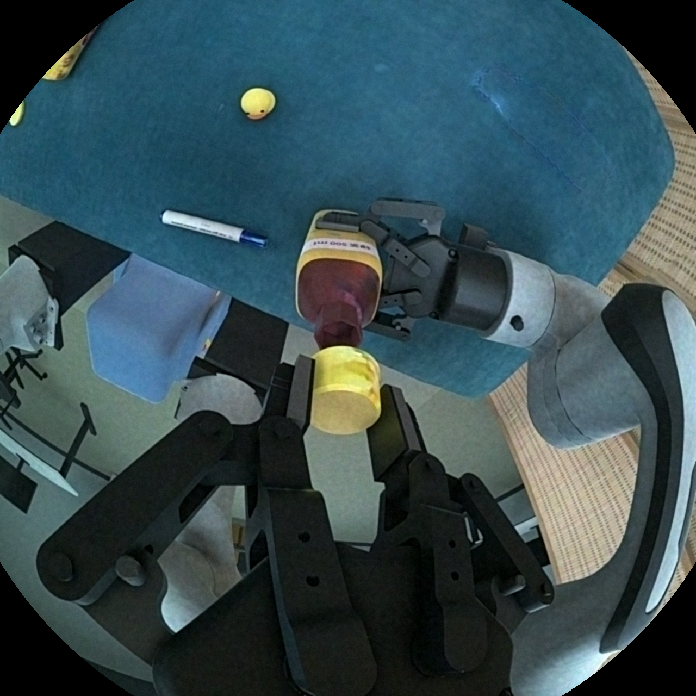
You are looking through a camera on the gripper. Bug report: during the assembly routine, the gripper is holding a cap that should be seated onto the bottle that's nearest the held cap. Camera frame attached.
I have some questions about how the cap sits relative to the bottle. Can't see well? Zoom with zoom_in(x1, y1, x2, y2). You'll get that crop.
zoom_in(250, 240, 470, 460)
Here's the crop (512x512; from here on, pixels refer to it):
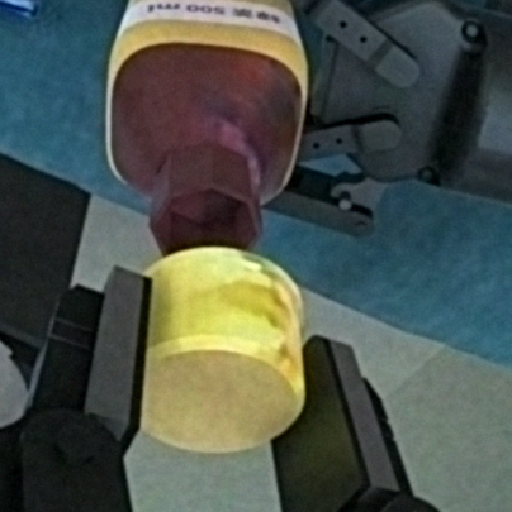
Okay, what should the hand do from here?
Swing the cap's rear end 2.2 degrees farther from the camera, pivoting on its leading end. Move the cap 1.7 mm left and 9.2 mm farther from the camera. Then push it straight on.
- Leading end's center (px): (215, 313)
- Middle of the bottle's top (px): (206, 230)
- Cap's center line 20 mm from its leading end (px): (213, 394)
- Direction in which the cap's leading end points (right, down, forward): [0.00, -0.61, 0.79]
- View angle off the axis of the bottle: 37.9 degrees
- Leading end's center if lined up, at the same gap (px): (207, 346)
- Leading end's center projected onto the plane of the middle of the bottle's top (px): (213, 199)
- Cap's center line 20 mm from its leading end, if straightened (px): (217, 397)
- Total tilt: 2.8 degrees
